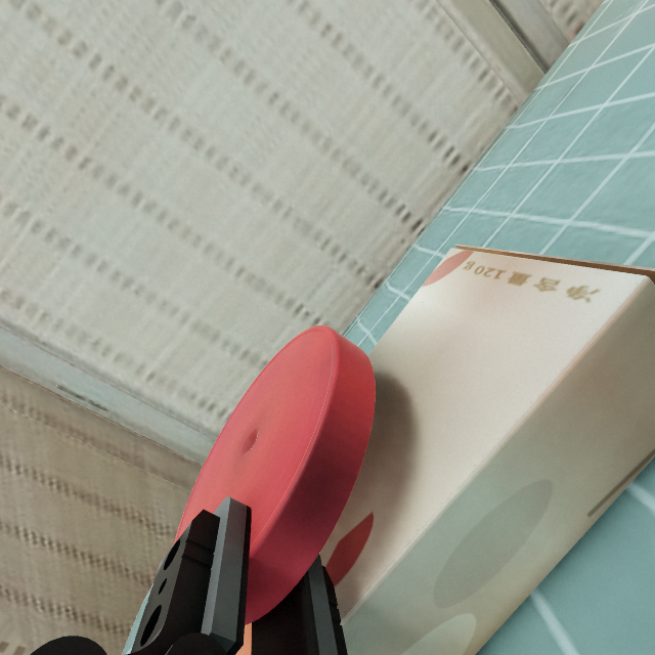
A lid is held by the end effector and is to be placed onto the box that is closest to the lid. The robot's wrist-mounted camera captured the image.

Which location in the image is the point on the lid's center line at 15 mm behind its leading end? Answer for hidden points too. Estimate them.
(249, 441)
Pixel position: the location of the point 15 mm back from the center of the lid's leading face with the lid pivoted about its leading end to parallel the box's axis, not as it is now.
(249, 441)
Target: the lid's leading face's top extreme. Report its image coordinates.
(341, 346)
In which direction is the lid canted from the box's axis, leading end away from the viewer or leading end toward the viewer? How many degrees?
Toward, 1°
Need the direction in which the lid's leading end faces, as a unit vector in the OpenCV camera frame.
[0.79, 0.54, 0.30]
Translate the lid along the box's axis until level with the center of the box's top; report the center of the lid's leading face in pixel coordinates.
(326, 482)
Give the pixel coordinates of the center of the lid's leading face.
(285, 460)
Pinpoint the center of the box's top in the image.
(320, 496)
